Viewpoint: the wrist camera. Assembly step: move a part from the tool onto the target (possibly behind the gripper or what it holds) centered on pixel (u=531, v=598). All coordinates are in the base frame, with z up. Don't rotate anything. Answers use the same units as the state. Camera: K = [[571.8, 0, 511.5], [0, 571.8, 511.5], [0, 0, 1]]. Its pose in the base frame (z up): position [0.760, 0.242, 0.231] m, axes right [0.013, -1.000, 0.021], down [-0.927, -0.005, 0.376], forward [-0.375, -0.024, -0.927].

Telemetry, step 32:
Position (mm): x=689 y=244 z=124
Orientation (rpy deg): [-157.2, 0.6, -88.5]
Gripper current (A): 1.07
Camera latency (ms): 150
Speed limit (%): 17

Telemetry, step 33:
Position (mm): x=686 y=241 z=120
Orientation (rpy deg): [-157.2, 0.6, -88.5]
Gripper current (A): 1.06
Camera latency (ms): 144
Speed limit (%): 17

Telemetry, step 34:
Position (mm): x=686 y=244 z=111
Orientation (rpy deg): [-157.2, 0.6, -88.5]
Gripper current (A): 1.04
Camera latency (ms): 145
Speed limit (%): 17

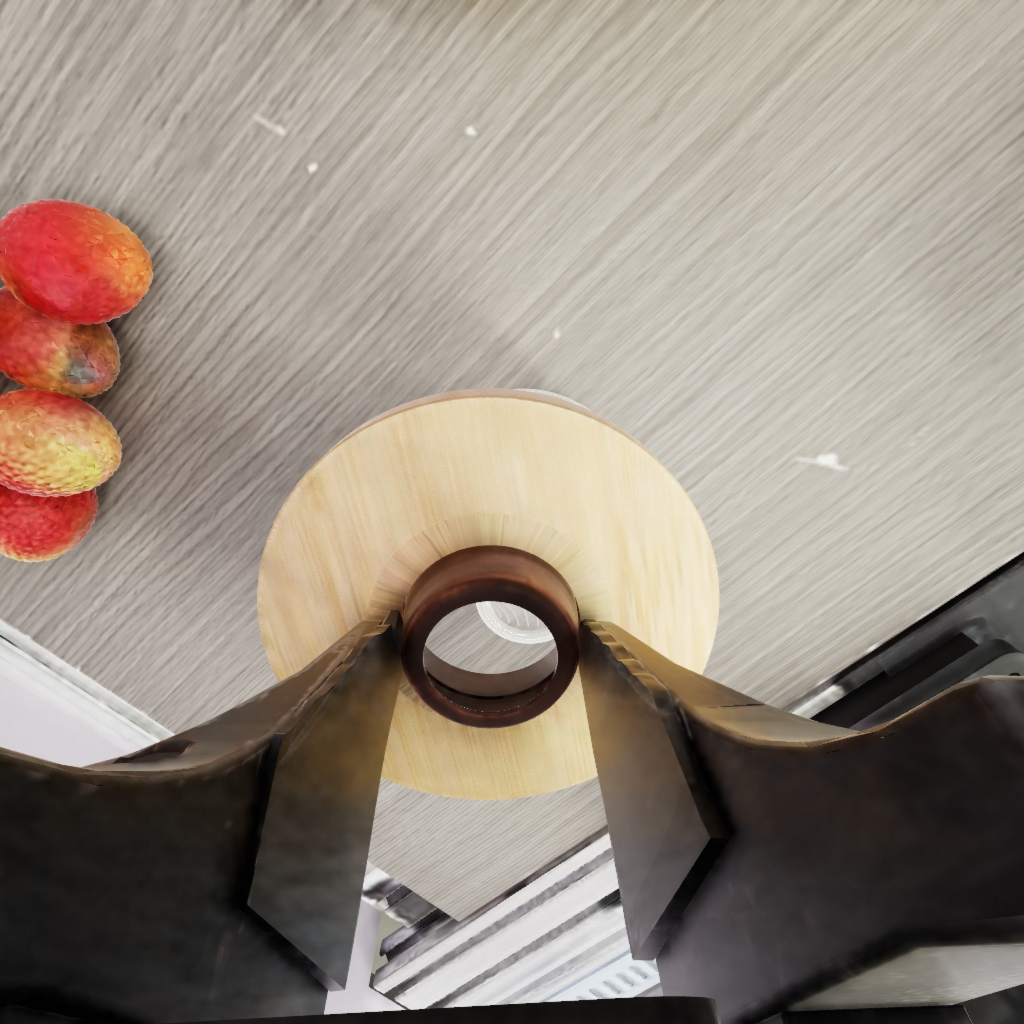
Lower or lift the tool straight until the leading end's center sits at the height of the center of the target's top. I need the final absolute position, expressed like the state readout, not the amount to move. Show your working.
Now at x=686 y=244 z=111
Move by x=0 y=0 z=-9
x: 686 + 0 = 686
y: 244 + 0 = 244
z: 111 - 9 = 102
Answer: x=686 y=244 z=102
